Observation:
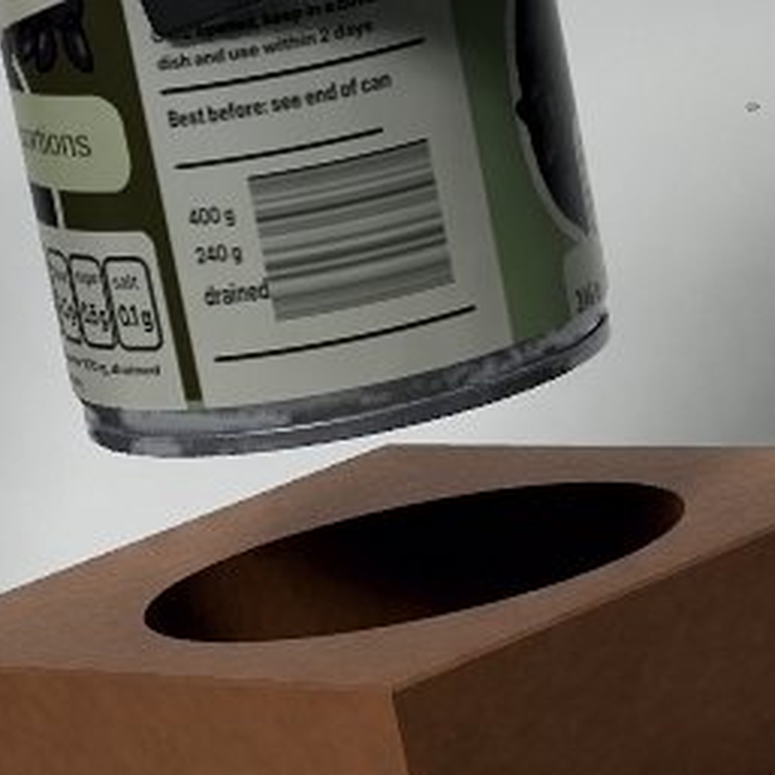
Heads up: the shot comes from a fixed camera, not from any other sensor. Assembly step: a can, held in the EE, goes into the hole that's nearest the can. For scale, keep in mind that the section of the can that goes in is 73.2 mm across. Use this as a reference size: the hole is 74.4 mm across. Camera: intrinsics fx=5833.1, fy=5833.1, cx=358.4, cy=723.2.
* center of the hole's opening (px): (413, 559)
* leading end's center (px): (349, 380)
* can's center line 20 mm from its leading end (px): (320, 236)
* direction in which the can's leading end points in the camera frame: [0.19, 0.95, 0.27]
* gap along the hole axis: 25.0 mm
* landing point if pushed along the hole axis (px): (387, 558)
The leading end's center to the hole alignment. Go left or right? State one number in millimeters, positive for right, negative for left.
3.5
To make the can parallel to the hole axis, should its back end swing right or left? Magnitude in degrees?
left, 1°
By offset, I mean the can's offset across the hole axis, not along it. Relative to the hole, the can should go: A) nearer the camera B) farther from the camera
A
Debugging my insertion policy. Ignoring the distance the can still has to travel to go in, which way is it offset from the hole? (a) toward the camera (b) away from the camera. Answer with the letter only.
b
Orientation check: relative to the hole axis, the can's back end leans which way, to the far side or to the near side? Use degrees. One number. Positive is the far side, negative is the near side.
-2
